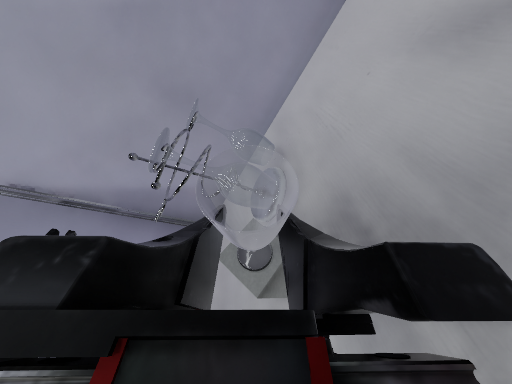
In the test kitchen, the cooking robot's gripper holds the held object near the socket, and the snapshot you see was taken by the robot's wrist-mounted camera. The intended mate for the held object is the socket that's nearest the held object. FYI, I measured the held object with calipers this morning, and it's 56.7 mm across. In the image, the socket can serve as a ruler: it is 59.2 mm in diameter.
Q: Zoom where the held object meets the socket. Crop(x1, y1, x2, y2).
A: crop(180, 160, 310, 290)
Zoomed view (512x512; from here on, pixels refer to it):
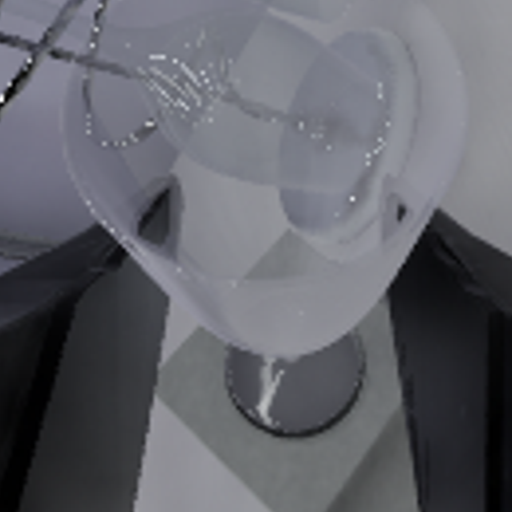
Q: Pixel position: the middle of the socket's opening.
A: (294, 361)
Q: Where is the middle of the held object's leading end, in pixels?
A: (292, 356)
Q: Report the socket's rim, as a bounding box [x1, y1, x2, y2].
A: [224, 292, 364, 438]
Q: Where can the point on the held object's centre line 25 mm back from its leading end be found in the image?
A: (291, 344)
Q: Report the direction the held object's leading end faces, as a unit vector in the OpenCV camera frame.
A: [0.01, 0.50, 0.87]
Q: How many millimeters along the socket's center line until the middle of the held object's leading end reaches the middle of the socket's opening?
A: Unclear when looking along the axis: probably 0 to 7 mm. A look from the side would help.
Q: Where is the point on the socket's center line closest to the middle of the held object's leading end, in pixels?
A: (294, 359)
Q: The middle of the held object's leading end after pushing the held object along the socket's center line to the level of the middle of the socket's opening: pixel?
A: (292, 358)
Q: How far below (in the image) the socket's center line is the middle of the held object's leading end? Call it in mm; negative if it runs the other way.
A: -1.1
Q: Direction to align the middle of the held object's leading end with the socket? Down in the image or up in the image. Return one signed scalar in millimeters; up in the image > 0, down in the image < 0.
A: -1.1
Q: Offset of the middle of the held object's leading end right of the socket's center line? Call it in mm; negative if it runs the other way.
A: -0.9
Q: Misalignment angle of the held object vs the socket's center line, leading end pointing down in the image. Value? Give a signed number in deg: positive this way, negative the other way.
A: -3.8
